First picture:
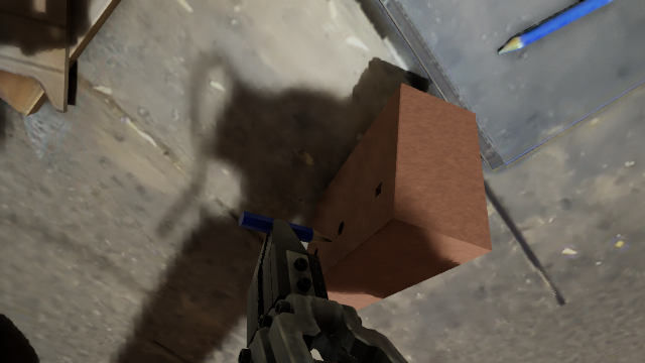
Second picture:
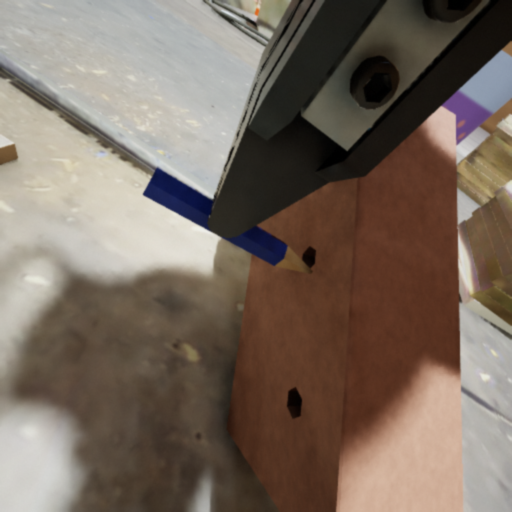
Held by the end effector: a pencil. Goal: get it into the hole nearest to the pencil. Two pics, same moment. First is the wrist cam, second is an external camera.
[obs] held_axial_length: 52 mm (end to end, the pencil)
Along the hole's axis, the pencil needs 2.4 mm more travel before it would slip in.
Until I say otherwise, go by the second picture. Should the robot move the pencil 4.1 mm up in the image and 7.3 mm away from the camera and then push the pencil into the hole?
Not yet. Swing the pencil's tail end 14° down in the image and 6° away from the camera, pivoting on its leading end. Then make that move, and slide it straight in.
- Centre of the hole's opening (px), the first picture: (340, 228)
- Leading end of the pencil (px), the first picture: (331, 240)
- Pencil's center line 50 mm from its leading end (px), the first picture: (245, 219)
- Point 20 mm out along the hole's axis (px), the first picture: (306, 217)
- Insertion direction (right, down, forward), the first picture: [0.93, 0.31, 0.18]
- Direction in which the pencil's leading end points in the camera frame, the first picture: [0.85, 0.28, 0.43]
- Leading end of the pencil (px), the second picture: (311, 272)
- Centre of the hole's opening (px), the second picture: (308, 258)
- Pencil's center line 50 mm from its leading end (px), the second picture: (158, 184)
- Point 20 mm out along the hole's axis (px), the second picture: (254, 245)
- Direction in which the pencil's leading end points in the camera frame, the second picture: [0.79, 0.43, 0.44]
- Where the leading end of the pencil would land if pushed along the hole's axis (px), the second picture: (317, 273)
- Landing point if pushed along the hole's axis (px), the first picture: (335, 242)
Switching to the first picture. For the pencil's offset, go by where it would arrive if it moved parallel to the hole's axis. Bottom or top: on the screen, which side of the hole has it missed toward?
bottom
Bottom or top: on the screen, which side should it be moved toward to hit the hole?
top
